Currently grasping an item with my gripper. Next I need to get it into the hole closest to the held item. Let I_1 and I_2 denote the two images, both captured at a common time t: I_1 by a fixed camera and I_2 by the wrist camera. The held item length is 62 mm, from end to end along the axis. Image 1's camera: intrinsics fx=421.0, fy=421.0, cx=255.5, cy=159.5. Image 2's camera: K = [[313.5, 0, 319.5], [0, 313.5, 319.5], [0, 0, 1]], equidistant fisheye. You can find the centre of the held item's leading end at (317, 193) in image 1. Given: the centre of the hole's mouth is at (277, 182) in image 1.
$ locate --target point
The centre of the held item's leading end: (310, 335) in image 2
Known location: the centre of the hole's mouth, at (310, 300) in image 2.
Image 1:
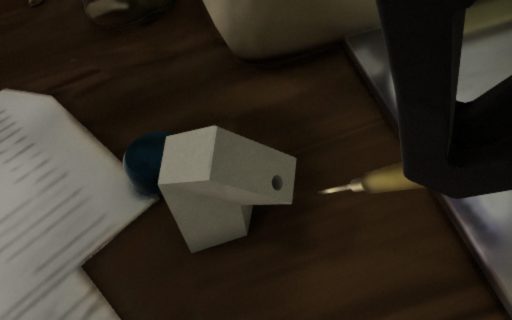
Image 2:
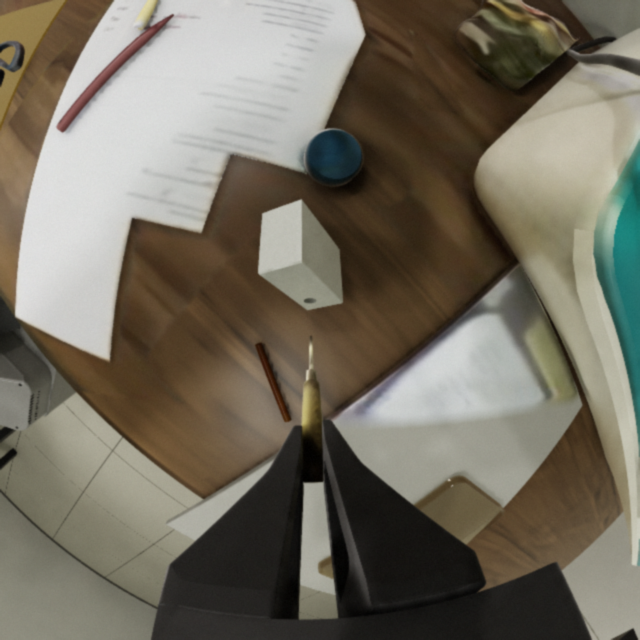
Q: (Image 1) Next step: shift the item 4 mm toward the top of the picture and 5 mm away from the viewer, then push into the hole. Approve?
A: Not yet. That move goes the wrong way. Tilt the item's rear end 7° toward the bottom of the picture and 9° away from the viewer, pivoting on its leading end. Move the item 4 mm toward the top of the picture and 5 mm toward the viewer. Then guide it straight in.

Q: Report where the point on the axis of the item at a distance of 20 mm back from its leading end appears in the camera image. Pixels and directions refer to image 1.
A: (363, 184)

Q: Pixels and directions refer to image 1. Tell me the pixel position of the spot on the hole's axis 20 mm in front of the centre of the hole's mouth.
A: (323, 179)

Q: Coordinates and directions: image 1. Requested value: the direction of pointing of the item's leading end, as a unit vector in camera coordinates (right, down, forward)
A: [-0.57, 0.20, 0.79]

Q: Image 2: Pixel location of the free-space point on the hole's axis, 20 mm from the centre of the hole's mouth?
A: (311, 346)

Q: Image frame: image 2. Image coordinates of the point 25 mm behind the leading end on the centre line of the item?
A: (311, 390)

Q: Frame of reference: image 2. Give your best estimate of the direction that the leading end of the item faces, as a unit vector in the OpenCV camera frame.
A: [-0.03, -0.85, 0.52]

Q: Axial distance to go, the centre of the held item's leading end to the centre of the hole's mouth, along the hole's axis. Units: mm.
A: 13 mm

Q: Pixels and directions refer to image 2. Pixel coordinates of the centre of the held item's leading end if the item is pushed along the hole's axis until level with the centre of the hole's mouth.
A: (310, 307)

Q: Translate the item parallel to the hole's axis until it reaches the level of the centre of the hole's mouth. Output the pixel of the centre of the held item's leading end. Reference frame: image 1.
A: (287, 194)
